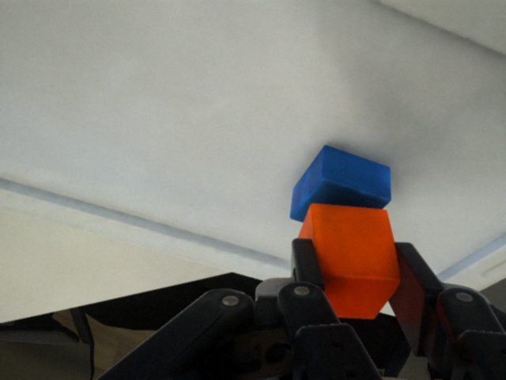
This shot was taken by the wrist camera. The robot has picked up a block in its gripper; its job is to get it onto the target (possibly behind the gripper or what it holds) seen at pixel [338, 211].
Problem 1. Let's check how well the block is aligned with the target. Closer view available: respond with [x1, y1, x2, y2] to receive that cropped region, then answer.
[210, 100, 450, 340]
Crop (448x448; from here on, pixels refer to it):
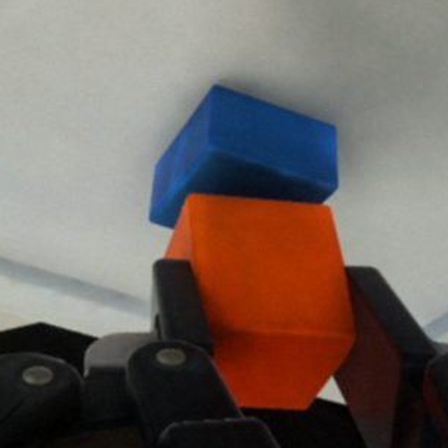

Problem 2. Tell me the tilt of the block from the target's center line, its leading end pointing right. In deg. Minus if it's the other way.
-8.9

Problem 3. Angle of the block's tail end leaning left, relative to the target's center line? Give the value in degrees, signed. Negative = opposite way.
-8.9

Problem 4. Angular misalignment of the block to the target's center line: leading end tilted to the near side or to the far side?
far side

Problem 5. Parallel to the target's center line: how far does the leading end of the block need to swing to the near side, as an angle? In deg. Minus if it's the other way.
+3.9

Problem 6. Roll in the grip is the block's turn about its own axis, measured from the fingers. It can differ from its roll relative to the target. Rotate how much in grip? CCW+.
+7.5°

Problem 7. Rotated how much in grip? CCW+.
-7.5°

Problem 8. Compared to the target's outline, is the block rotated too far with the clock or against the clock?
against

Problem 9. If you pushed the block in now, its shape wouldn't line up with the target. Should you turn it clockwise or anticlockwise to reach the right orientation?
Turn it clockwise.

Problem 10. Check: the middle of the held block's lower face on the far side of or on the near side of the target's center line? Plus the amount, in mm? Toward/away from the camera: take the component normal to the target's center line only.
3.3 mm to the near side
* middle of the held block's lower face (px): (238, 241)
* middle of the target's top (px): (239, 208)
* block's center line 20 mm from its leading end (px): (251, 326)
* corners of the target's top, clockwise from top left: (209, 146), (342, 190), (264, 260), (146, 224)
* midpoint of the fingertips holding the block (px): (260, 307)
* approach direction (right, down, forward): [0.14, -0.81, 0.58]
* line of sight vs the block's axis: 55.0 deg
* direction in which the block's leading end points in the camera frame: [-0.01, -0.76, 0.65]
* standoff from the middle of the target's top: 10.3 mm
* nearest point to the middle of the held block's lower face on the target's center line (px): (237, 249)
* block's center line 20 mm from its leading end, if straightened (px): (235, 329)
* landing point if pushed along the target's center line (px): (240, 199)
